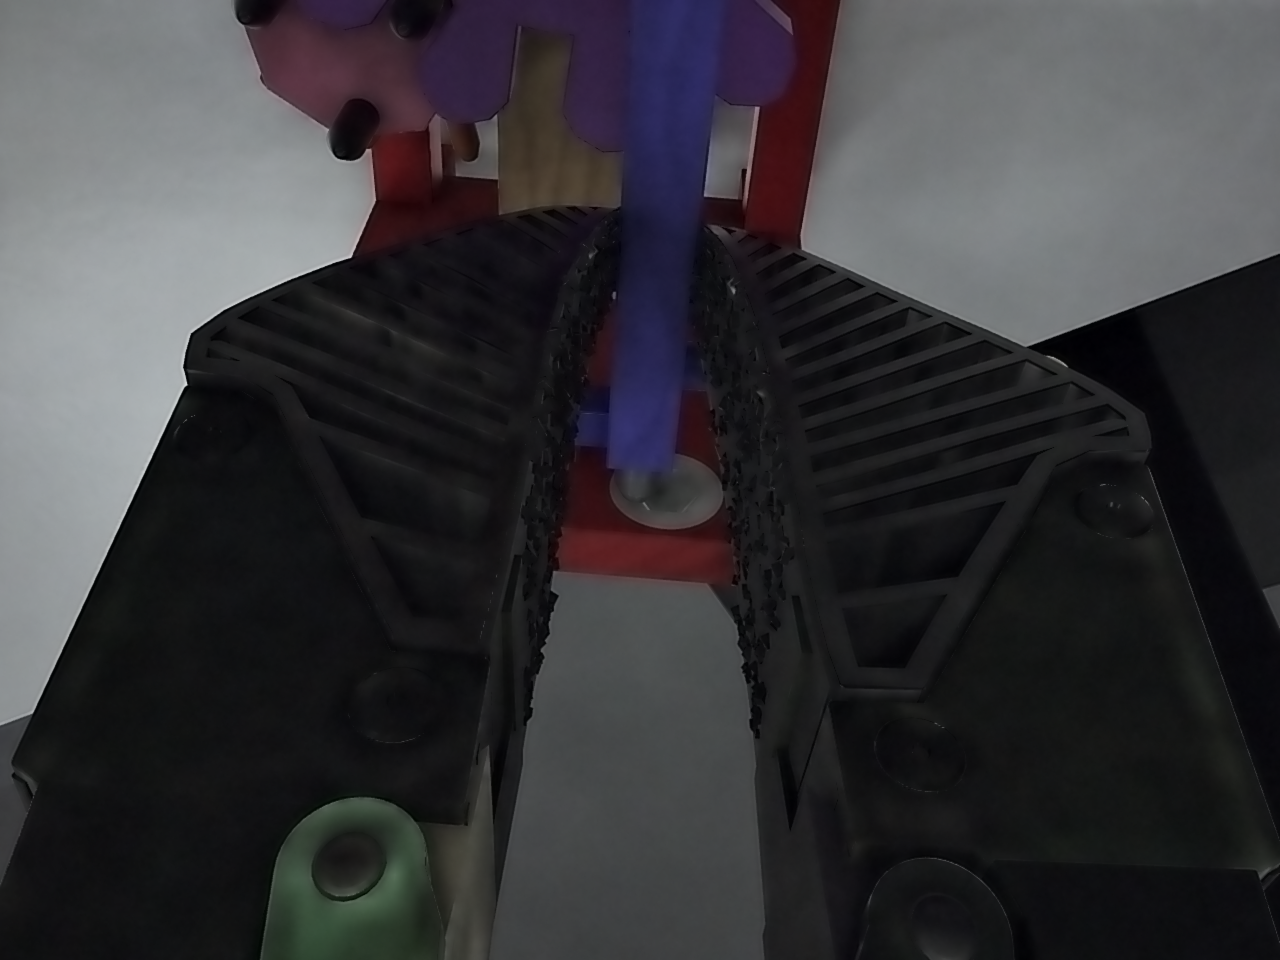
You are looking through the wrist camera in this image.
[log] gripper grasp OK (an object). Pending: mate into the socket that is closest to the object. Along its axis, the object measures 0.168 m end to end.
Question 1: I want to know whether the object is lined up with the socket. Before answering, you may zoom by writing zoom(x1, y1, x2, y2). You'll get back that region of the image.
zoom(490, 270, 840, 620)
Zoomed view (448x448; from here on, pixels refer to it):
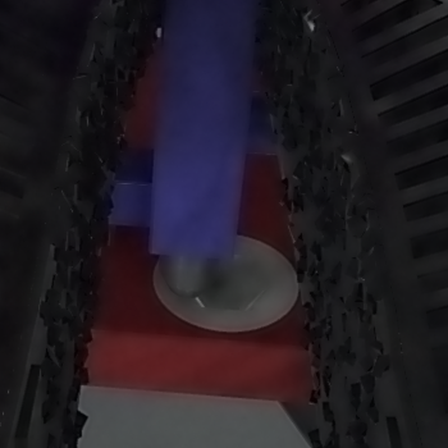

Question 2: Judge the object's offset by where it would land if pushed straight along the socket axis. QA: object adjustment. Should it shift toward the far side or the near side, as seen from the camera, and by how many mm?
Far side, 4.4 mm

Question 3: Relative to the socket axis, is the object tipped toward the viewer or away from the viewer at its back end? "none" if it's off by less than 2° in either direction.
toward

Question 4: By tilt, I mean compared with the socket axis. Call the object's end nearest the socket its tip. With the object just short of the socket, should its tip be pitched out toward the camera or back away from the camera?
Out toward the camera

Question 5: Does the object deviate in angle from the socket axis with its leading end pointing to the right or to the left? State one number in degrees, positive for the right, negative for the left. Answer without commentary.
0

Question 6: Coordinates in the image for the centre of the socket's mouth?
(225,283)

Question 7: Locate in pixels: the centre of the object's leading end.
(187,284)

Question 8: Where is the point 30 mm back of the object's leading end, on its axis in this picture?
(207,48)

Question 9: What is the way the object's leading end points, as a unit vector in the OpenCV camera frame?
[-0.06, 0.68, 0.73]

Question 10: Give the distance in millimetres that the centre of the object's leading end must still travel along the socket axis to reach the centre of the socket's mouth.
3.3 mm

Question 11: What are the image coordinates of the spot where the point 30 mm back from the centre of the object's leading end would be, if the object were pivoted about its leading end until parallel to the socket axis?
(209,29)
